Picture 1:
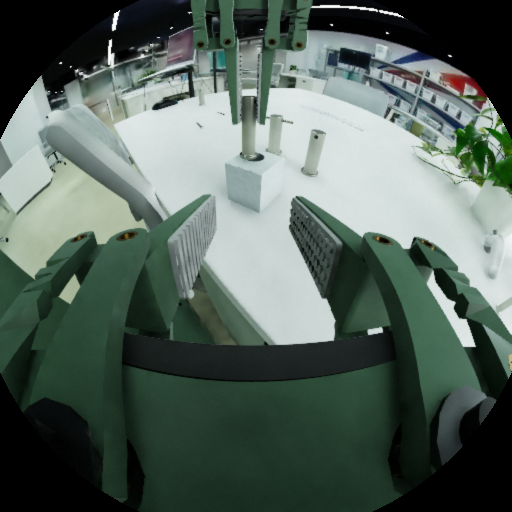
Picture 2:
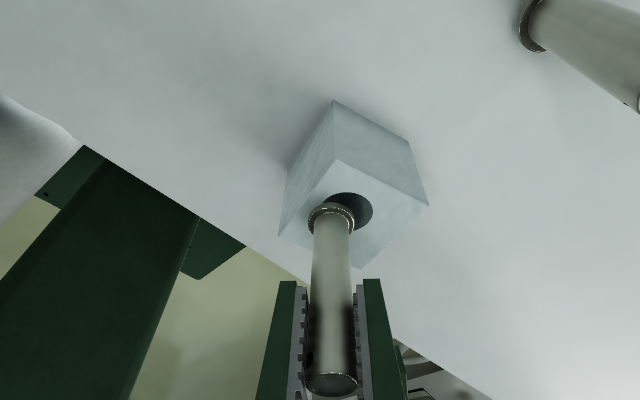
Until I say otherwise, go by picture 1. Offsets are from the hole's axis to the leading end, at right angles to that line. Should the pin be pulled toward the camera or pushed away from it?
pushed
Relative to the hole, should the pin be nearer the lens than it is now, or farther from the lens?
Farther
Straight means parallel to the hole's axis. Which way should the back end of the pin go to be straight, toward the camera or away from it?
Toward the camera, by 3.3°.
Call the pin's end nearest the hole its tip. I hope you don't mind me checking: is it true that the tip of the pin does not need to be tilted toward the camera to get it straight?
Yes
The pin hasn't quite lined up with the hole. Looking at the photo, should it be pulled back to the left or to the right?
It should be pulled back to the right.
